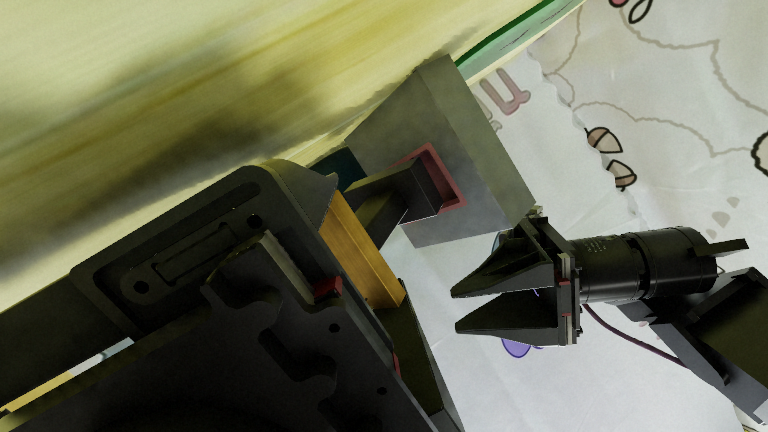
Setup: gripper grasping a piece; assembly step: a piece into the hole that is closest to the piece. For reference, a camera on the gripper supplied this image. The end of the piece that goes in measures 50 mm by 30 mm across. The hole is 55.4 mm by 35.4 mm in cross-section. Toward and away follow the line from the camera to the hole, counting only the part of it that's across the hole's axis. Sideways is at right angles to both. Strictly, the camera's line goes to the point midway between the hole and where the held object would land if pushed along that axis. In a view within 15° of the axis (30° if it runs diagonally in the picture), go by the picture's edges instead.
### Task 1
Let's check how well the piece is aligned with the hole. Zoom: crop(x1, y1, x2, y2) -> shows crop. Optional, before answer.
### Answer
crop(220, 50, 510, 340)
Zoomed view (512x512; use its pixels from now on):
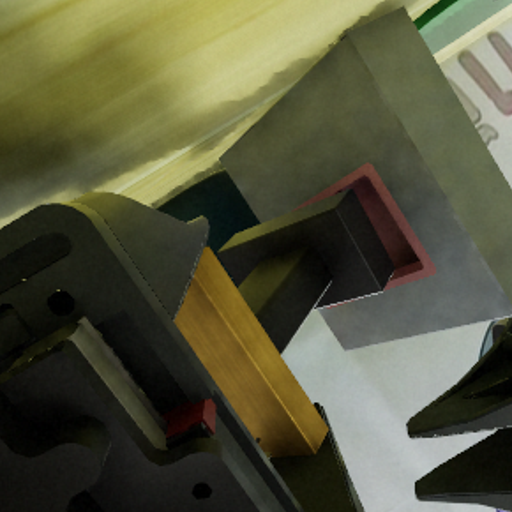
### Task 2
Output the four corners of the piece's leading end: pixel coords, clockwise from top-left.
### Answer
[234, 233], [353, 186], [397, 268], [278, 302]
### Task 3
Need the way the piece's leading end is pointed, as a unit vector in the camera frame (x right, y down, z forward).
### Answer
[0.42, -0.56, 0.72]
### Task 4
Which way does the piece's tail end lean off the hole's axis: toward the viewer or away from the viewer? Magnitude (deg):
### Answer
Toward, 15 deg
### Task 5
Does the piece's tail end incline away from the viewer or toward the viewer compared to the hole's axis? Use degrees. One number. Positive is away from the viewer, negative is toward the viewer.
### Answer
-15
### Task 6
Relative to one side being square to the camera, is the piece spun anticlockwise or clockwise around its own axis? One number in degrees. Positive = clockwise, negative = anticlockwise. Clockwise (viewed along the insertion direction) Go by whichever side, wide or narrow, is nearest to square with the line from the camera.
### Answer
27
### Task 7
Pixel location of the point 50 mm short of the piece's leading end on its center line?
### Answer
[239, 343]
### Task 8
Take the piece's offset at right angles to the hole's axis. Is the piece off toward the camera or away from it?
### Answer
toward
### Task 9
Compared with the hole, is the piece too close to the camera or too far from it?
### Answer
Too close
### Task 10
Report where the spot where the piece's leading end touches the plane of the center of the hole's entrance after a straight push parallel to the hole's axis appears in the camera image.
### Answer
[343, 226]
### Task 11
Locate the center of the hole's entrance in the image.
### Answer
[345, 245]
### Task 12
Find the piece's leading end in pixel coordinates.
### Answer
[312, 249]
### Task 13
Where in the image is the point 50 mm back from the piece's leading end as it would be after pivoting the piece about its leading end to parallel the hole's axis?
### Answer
[198, 334]
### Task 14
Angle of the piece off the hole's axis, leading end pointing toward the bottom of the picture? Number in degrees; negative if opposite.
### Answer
-10
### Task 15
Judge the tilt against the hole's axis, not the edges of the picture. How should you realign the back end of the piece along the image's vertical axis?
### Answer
Tilt it up
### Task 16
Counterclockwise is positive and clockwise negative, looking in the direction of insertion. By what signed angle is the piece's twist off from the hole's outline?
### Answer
-10°
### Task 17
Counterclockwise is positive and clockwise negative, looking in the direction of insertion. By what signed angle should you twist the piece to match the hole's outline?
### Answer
+10°
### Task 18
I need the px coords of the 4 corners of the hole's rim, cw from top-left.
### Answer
[279, 226], [366, 173], [425, 268], [328, 302]
